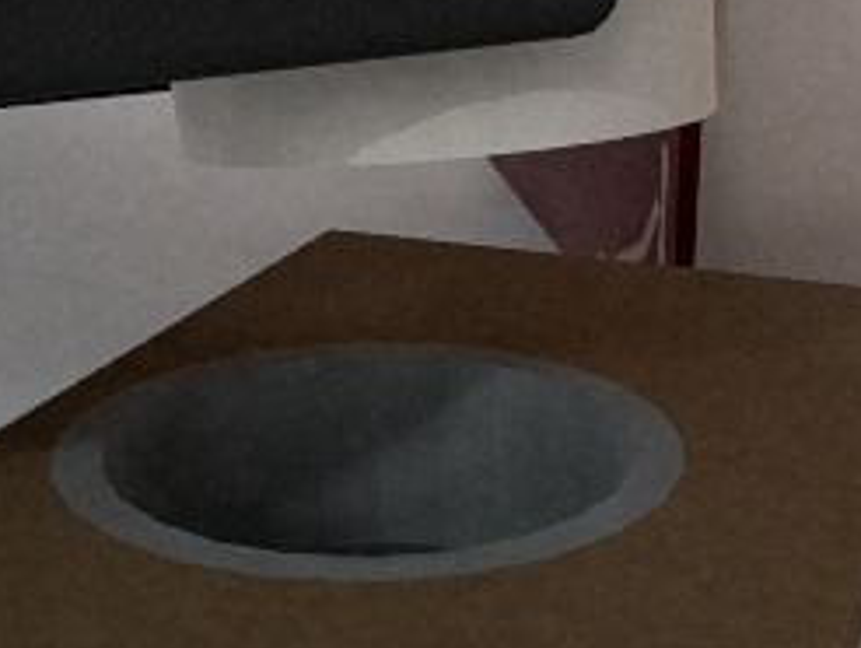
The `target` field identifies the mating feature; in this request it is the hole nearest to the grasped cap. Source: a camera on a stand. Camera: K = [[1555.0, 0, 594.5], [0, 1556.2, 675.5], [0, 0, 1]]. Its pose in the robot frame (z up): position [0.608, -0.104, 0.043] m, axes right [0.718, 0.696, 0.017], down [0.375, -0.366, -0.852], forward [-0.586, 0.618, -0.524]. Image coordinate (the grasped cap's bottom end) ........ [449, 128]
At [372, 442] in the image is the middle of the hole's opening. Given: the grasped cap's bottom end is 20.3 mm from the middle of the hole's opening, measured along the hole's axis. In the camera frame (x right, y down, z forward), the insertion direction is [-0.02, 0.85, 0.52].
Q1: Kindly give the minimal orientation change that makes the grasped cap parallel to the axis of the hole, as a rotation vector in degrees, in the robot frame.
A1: [1, 8, 0]
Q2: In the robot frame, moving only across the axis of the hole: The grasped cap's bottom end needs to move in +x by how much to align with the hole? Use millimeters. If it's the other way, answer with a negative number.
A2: +2.0
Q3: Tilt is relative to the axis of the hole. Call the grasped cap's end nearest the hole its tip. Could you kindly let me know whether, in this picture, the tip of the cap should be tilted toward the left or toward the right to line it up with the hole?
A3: The tip should be tilted toward the left.
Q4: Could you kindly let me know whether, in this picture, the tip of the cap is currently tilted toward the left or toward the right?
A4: The tip is tilted toward the right.
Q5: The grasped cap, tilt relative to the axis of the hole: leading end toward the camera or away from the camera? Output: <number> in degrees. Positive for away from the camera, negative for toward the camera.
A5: -7
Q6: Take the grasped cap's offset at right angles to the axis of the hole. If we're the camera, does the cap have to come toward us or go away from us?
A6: toward us
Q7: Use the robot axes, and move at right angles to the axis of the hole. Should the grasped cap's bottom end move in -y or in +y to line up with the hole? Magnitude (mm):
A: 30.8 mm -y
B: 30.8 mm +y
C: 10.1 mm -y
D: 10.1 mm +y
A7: C
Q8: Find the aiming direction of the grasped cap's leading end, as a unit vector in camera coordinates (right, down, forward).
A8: [0.08, 0.90, 0.43]
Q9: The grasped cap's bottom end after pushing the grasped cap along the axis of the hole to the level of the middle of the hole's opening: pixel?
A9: [457, 399]
